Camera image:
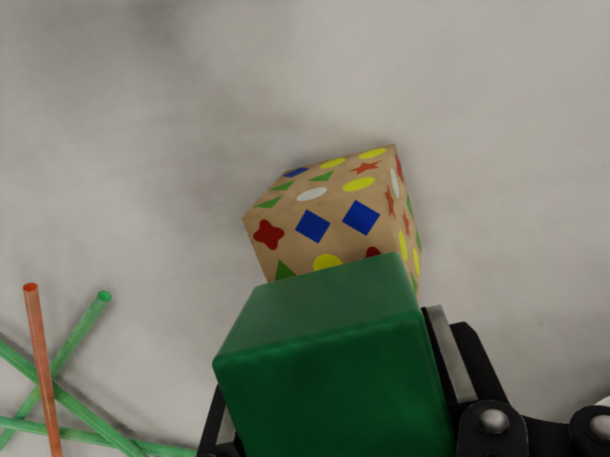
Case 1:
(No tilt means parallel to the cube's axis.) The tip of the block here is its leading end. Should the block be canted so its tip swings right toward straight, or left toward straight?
Right

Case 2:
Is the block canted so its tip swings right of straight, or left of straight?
Left

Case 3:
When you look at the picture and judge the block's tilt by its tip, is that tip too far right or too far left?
The tip is too far left.

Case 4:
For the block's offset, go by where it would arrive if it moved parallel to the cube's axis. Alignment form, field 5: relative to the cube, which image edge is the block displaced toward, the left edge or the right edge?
Right edge

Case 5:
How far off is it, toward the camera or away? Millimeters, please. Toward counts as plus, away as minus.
-9.8 mm

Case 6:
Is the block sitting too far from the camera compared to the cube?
Yes

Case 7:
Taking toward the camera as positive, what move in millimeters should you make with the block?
9.8 mm

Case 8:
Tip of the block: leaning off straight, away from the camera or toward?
Away

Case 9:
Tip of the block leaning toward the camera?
No

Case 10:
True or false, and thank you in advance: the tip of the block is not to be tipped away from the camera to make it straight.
True
